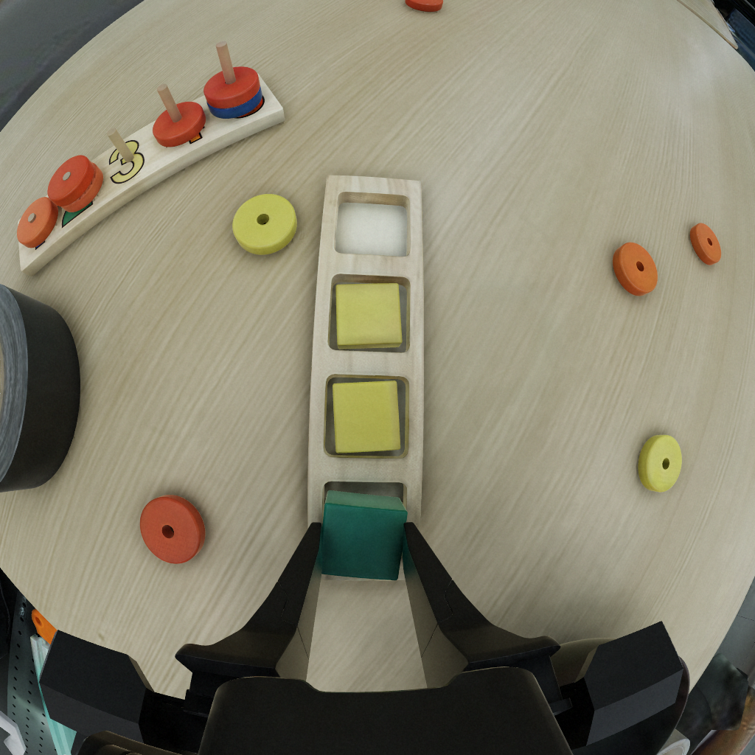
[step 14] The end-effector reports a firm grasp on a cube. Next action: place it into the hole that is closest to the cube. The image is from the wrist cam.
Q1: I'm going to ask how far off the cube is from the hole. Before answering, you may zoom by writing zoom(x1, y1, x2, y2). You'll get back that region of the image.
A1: zoom(300, 440, 470, 610)
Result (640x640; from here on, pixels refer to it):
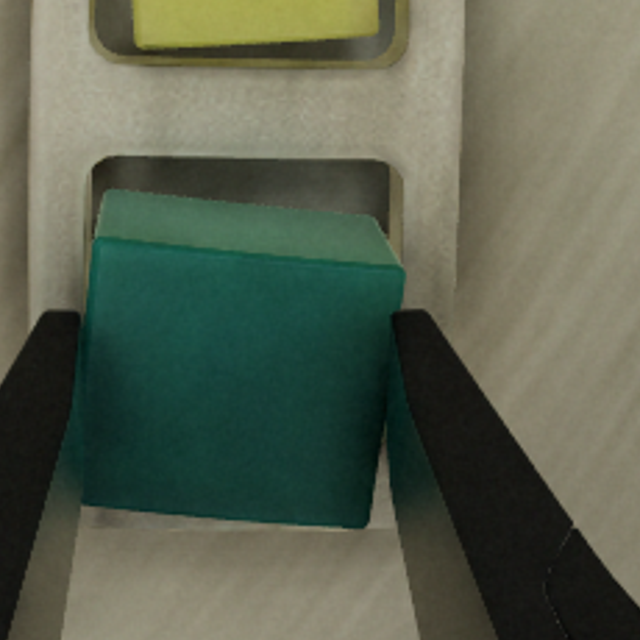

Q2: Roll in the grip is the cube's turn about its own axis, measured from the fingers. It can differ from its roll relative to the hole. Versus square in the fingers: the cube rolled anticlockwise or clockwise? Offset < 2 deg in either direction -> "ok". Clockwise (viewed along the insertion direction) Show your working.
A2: Across its leading end, its midline runs from [91, 308] to [360, 335]
Square in the fingers, that would run from [90, 322] to [361, 321]
So it's rolled about 6° clockwise
Final answer: Clockwise

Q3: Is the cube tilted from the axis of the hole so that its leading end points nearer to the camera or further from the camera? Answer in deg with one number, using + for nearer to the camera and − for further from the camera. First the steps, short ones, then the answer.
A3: If it were straight, the cube would be seen about 15° from end-on
It's seen about 18° from end-on
Its tail end leans 18 - 15 = 3° further from the camera, so its leading end points nearer to the camera
Final answer: 3

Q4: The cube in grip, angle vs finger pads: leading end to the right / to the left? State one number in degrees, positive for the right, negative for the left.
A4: 0

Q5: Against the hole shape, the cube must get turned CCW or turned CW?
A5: CCW

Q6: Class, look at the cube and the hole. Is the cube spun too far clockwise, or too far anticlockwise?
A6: clockwise

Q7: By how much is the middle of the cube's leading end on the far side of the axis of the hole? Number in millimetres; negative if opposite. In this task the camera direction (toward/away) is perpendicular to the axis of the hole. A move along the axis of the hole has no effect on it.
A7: 0.8

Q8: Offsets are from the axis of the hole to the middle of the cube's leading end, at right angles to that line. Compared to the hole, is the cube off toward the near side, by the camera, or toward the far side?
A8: Toward the far side, 0.8 mm.
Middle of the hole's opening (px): [242, 309]
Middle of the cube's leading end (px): [226, 323]
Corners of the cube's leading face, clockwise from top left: [104, 185], [377, 214], [344, 449], [79, 424]
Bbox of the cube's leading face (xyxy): [79, 185, 377, 449]
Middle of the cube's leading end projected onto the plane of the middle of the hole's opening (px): [225, 317]
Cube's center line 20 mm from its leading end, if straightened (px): [231, 370]
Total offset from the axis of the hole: 2.4 mm
